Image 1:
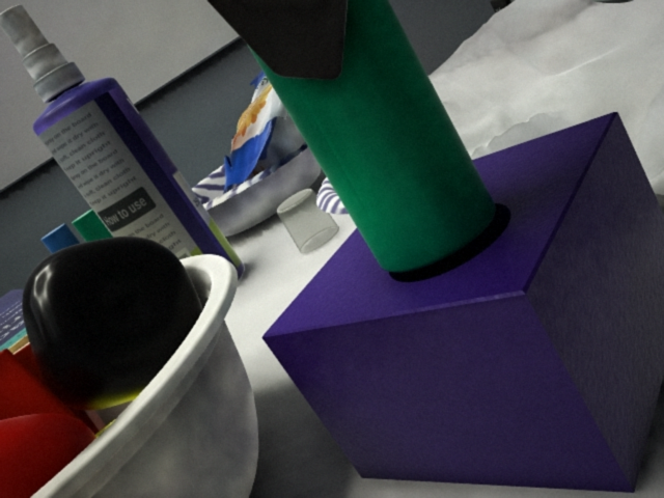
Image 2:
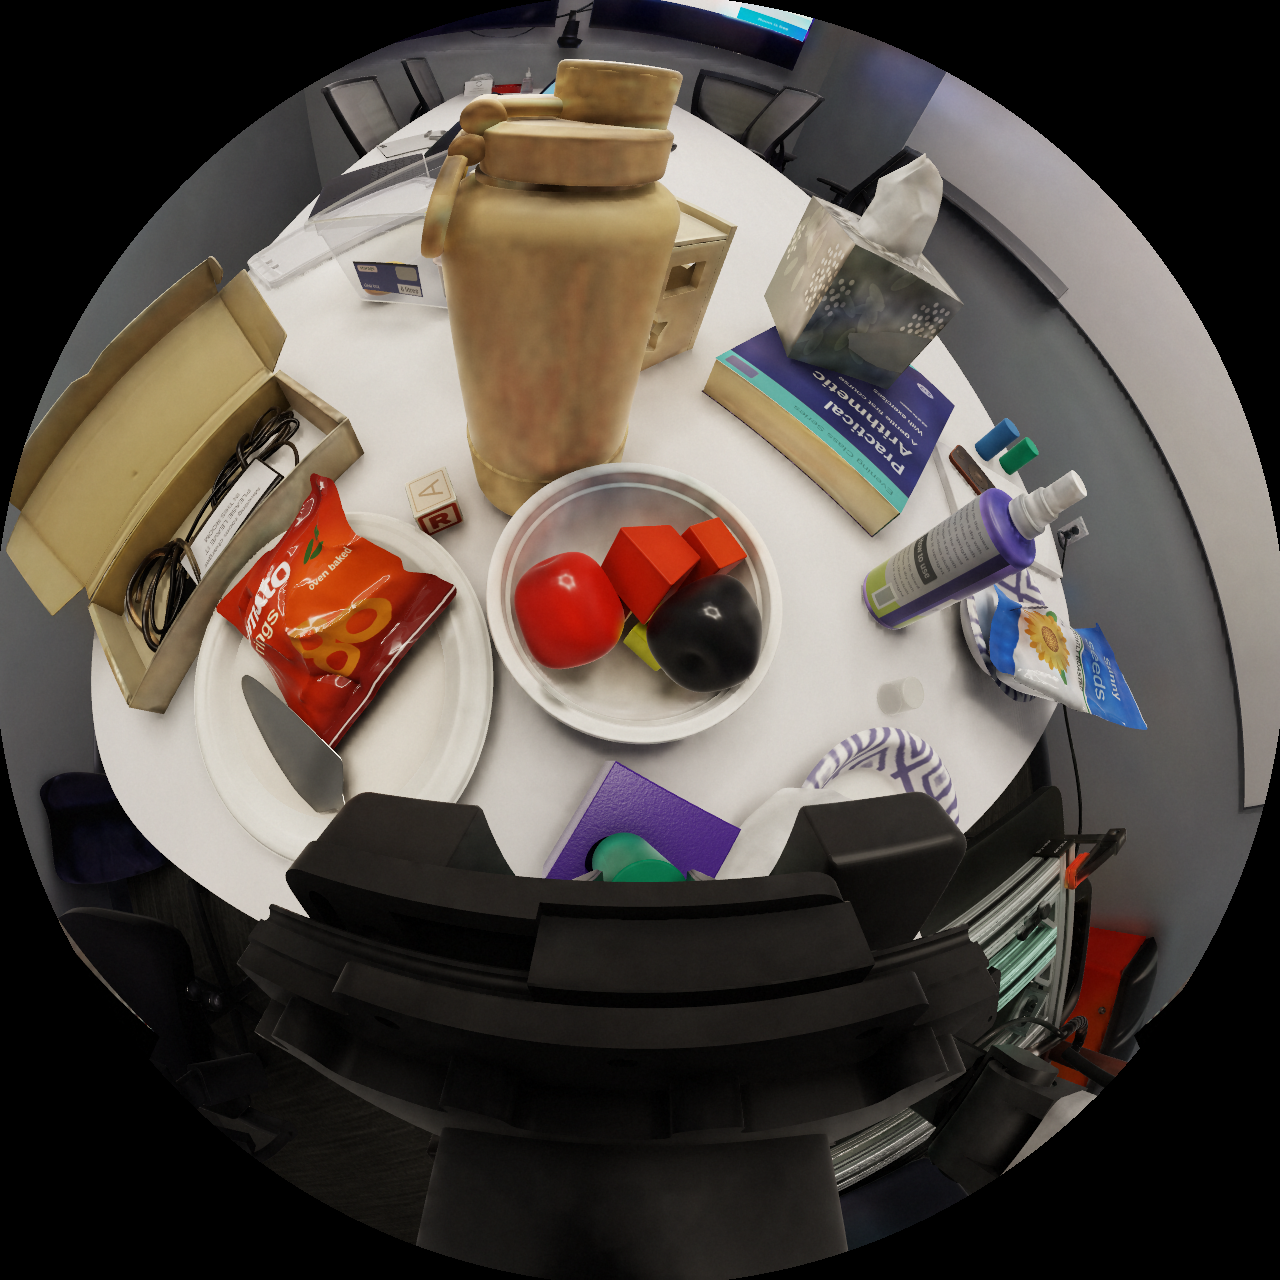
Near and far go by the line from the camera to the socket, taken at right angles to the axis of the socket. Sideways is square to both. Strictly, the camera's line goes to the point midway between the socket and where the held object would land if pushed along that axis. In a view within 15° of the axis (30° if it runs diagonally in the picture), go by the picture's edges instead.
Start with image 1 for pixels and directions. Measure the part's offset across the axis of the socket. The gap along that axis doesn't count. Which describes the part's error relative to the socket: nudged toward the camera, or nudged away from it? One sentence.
It's nudged away from the camera.
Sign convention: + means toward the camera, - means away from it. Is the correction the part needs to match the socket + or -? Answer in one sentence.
The correction is +.
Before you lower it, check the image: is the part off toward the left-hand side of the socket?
Yes
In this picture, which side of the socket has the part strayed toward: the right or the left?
It has strayed toward the left.
